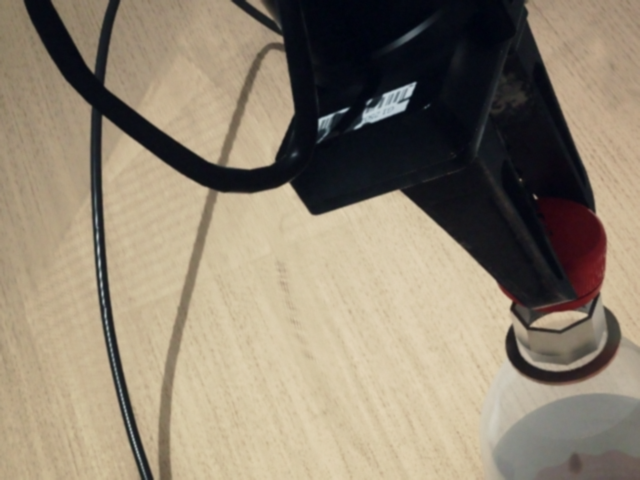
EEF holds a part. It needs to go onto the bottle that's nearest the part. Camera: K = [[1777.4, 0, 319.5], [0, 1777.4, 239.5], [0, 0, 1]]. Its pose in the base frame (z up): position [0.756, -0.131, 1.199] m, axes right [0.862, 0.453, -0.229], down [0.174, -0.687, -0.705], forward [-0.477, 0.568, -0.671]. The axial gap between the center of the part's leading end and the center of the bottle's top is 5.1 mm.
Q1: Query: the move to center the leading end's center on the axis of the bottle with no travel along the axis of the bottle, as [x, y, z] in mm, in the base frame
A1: [3.1, -5.0, 0.0]
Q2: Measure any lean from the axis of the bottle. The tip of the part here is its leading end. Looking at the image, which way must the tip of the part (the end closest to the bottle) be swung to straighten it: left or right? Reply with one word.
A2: right
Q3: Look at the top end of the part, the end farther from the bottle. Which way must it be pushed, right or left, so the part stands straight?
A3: Left
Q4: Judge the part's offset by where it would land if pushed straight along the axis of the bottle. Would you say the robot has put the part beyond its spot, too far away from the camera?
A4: Yes
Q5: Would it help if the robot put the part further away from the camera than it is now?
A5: No
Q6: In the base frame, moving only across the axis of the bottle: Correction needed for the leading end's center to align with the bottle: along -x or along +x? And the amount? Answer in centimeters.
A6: 0.3 cm +x
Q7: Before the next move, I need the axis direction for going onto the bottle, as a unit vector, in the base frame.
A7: [0.00, 0.00, -1.00]
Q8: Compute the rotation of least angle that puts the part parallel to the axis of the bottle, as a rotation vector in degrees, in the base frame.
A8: [6, -11, 0]
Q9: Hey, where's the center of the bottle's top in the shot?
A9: [554, 300]
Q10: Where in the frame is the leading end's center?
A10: [548, 273]
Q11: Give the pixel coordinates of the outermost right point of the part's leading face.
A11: [603, 270]
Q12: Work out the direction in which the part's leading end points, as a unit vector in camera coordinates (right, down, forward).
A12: [0.02, 0.73, 0.69]
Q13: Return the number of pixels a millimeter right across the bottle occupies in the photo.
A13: 3.6
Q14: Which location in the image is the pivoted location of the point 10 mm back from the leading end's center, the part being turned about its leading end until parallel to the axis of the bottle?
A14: [543, 248]
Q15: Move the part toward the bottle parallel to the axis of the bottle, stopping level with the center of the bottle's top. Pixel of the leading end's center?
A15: [551, 286]
